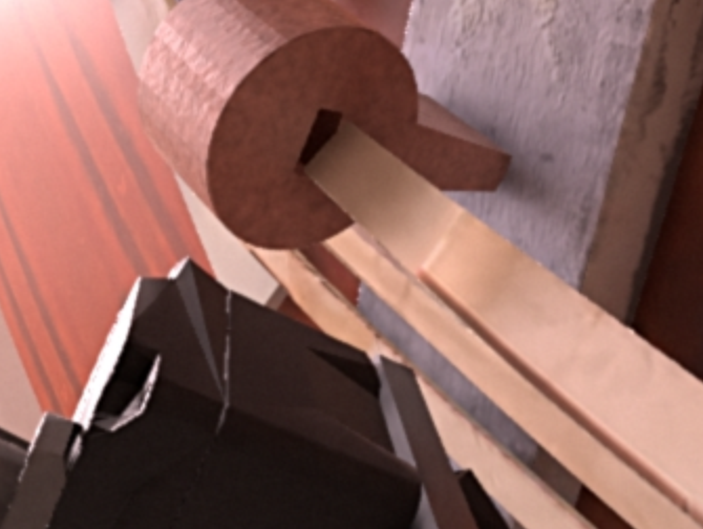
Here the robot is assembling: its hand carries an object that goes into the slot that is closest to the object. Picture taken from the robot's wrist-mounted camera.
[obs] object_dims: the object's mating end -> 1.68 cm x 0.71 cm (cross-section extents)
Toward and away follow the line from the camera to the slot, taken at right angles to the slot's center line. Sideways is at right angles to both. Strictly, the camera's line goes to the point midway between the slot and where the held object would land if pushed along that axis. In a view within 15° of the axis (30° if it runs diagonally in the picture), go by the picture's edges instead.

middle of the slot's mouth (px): (319, 143)
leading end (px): (331, 151)
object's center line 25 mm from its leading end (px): (377, 190)
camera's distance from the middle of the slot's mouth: 26.8 cm
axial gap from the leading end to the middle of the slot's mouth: 1 mm
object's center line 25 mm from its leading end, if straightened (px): (388, 200)
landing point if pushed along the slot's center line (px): (330, 150)
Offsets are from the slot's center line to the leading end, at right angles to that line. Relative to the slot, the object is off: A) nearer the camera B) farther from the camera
B
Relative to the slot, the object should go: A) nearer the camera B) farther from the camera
A
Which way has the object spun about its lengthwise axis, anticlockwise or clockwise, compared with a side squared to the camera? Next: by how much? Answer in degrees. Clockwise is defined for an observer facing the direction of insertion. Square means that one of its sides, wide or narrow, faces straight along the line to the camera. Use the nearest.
4° clockwise
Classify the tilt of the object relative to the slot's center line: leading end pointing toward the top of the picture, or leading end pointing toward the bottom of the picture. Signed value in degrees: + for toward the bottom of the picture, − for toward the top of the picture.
0
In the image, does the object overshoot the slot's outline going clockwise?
Yes.
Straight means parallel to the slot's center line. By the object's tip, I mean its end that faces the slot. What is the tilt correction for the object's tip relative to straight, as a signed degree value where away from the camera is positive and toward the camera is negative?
-11°
